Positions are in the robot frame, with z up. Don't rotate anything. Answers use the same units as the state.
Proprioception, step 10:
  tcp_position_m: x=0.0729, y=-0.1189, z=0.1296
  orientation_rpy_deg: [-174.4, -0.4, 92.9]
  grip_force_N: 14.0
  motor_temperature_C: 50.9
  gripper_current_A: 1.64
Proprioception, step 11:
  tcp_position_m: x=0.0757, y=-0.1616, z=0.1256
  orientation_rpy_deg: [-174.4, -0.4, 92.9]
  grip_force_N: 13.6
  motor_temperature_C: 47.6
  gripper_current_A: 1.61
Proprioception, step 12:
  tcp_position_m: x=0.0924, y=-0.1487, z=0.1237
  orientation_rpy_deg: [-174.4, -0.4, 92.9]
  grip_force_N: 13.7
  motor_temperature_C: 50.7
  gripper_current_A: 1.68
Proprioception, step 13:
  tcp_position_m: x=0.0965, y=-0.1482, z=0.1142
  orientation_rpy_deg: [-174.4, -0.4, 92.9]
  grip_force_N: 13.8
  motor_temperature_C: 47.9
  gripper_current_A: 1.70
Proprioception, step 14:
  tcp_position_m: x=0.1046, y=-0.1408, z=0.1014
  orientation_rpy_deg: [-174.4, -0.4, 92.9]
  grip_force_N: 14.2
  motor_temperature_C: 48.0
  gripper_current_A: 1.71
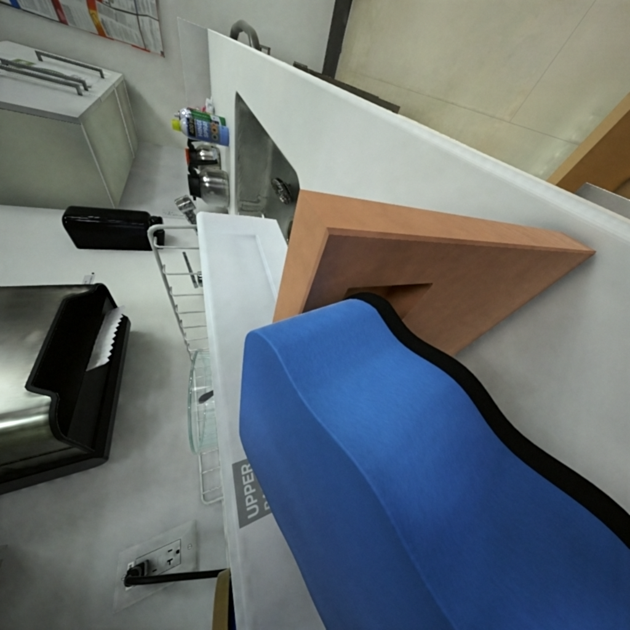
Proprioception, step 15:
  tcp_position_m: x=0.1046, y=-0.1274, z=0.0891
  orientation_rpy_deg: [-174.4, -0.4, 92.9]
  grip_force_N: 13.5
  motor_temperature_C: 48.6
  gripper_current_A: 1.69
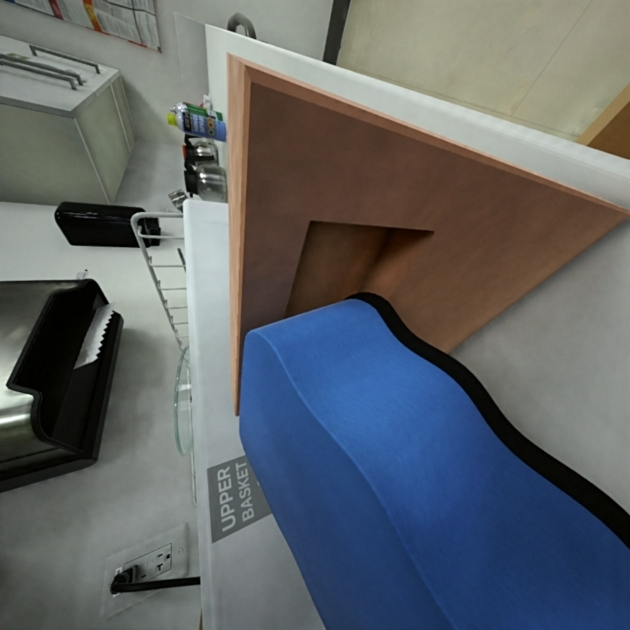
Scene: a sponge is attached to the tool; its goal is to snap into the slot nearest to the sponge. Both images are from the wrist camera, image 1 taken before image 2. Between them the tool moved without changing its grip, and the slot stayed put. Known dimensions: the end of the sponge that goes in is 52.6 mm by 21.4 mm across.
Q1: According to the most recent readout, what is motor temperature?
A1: 48.6 C
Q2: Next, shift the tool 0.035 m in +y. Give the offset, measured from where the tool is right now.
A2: x=0.0000, y=0.0350, z=0.0000
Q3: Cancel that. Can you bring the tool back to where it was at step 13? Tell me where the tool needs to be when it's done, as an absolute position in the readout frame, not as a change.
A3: x=0.0965, y=-0.1482, z=0.1142
